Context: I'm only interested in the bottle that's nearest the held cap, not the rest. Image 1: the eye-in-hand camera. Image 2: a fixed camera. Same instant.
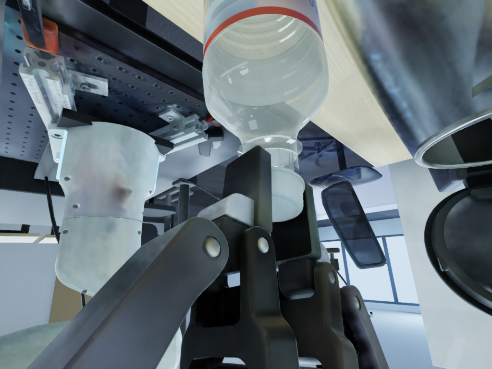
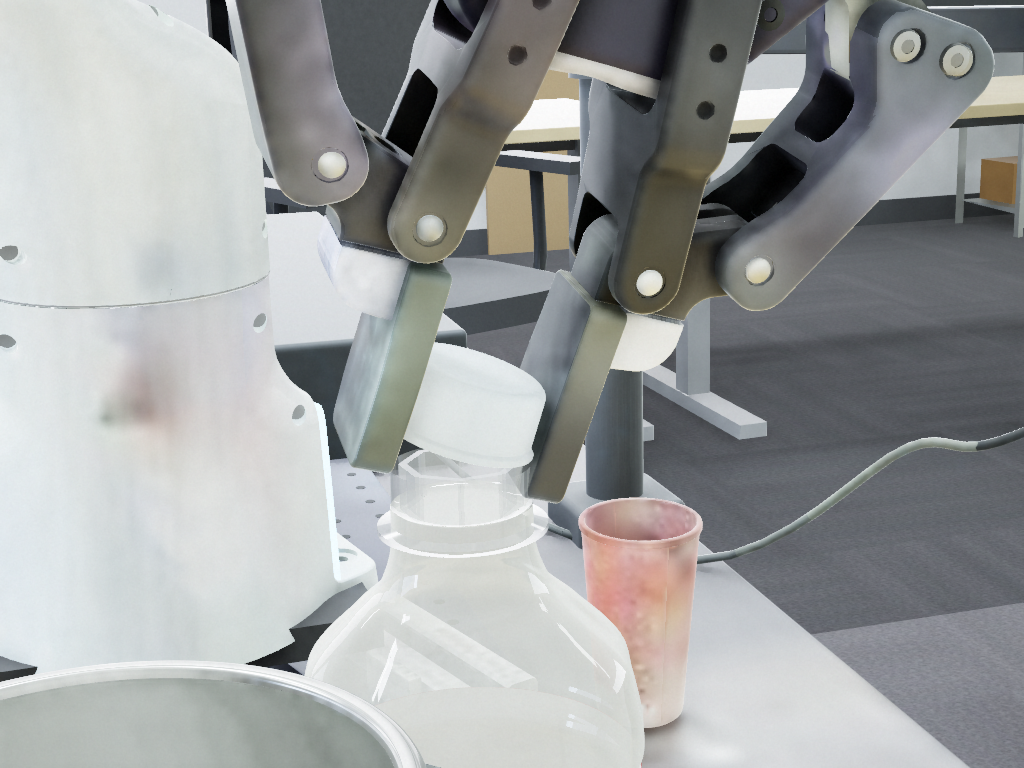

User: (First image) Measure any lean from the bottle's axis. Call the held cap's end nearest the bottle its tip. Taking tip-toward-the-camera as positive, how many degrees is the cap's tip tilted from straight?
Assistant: -18.6 degrees

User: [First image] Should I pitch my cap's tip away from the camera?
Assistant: No.

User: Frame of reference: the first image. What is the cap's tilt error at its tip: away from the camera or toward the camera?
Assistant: The tip is off by 18.6° away from the camera.

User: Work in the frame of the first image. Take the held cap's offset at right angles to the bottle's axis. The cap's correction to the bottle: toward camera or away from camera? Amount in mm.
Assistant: Toward camera, 1 mm.

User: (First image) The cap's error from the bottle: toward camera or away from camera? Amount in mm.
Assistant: Away from camera, 1 mm.

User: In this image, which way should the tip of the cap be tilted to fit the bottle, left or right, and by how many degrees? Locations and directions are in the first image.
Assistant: Left, 5.0 degrees
